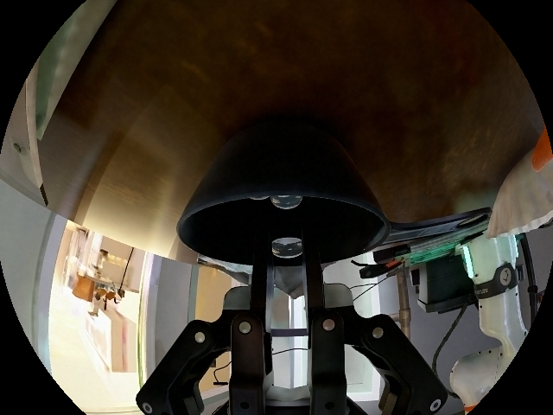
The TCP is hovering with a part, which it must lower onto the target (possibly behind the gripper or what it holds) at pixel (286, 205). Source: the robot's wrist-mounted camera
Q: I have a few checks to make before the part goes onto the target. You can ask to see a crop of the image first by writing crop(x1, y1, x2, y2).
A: crop(240, 170, 340, 270)
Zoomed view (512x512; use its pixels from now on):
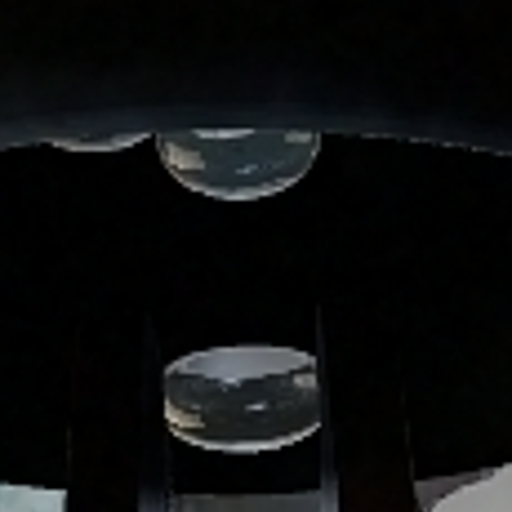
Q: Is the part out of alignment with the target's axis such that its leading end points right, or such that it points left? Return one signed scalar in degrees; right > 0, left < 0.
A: -1
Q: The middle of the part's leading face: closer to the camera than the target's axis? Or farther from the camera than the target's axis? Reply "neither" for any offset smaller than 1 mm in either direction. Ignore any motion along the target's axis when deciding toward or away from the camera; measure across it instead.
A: neither
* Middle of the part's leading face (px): (243, 363)
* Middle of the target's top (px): (239, 182)
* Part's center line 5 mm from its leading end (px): (245, 410)
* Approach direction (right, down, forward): [0.00, -0.88, 0.47]
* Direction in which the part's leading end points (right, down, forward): [-0.02, -0.91, 0.42]
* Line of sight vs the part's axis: 75°
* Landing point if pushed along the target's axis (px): (239, 181)
